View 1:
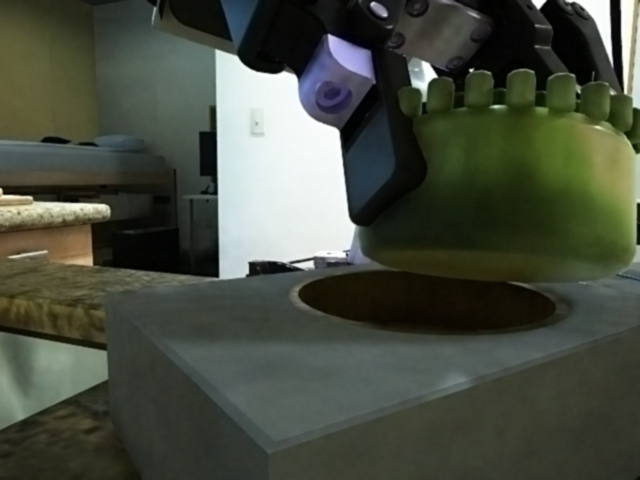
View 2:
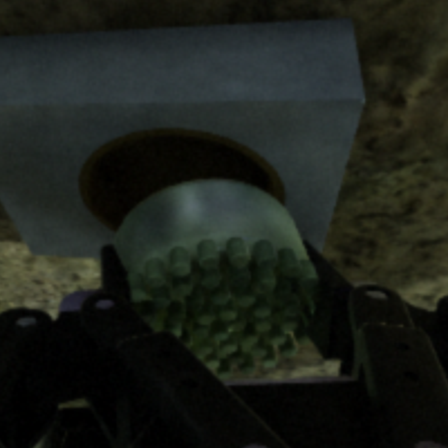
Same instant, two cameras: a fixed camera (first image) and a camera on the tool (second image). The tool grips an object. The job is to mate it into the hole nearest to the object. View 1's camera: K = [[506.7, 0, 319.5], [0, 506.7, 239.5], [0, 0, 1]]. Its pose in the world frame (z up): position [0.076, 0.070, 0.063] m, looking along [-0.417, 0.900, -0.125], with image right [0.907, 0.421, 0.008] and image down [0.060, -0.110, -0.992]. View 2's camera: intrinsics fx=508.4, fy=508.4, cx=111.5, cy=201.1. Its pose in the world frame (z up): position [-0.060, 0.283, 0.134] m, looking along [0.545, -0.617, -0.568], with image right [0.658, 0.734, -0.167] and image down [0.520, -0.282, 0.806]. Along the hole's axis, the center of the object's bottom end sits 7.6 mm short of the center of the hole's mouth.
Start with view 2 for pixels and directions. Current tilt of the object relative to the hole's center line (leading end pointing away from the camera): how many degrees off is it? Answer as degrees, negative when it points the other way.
12
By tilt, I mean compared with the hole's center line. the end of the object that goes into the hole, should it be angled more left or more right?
right
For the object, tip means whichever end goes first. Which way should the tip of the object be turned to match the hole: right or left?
Right
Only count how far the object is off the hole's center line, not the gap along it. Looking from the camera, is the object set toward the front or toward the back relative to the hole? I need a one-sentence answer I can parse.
It is set toward the back.
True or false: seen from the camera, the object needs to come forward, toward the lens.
True
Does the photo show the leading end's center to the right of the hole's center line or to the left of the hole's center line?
right
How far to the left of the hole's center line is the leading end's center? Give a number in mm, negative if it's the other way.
-9
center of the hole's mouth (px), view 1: x=420, y=293
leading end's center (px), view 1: x=484, y=269
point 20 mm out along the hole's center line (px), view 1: x=423, y=214
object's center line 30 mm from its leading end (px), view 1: x=490, y=148
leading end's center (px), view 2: x=199, y=241
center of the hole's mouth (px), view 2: x=178, y=199
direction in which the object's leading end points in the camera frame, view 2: [-0.03, -0.67, 0.74]
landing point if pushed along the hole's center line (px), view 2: x=201, y=222
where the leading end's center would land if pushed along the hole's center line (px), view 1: x=482, y=301
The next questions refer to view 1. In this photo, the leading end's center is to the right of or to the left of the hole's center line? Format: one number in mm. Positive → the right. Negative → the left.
15
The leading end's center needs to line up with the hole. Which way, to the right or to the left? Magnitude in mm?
left, 15 mm
